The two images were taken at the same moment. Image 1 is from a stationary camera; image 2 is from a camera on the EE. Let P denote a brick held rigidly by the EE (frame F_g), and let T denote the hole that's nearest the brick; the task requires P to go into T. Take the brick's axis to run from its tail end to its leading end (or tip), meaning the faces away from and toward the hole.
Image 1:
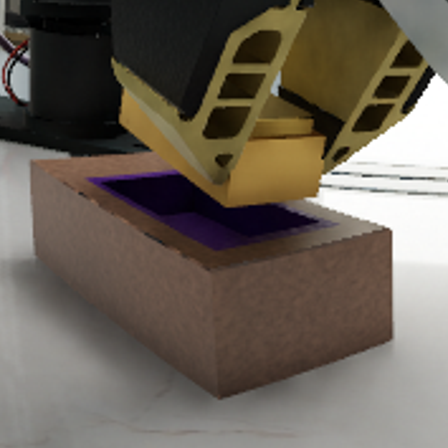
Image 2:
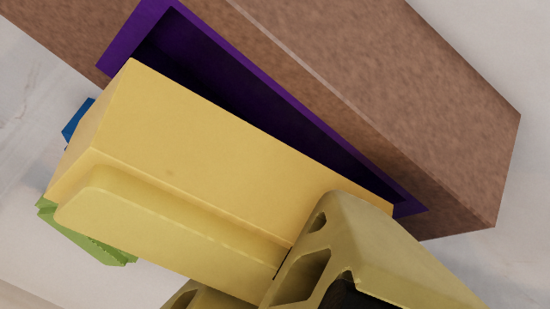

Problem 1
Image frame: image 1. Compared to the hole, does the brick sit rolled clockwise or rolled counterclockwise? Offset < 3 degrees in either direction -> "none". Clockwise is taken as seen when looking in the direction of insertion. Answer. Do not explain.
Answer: none
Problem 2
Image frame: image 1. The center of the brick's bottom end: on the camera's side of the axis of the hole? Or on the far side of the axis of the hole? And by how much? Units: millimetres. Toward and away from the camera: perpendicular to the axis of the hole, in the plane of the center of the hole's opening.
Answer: far side, 5.2 mm
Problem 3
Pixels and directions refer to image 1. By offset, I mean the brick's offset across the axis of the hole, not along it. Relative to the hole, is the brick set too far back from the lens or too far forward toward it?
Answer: Too far back from the lens, 5.2 mm.
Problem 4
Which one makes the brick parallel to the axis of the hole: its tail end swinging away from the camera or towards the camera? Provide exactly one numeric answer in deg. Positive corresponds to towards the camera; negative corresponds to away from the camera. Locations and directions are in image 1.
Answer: -7.2
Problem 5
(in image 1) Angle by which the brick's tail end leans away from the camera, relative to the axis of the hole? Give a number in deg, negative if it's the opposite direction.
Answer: -7.2
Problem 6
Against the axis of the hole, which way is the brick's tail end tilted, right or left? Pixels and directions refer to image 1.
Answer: right
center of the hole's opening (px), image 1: (201, 202)
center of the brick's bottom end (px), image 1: (211, 159)
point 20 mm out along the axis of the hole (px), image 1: (200, 137)
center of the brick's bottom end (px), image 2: (237, 162)
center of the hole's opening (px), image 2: (256, 135)
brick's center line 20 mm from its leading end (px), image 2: (212, 246)
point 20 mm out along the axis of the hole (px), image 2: (219, 203)
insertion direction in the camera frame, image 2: [0.39, -0.76, 0.51]
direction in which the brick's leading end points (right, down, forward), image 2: [0.22, -0.84, 0.49]
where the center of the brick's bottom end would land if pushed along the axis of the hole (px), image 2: (259, 121)
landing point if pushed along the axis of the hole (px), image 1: (212, 198)
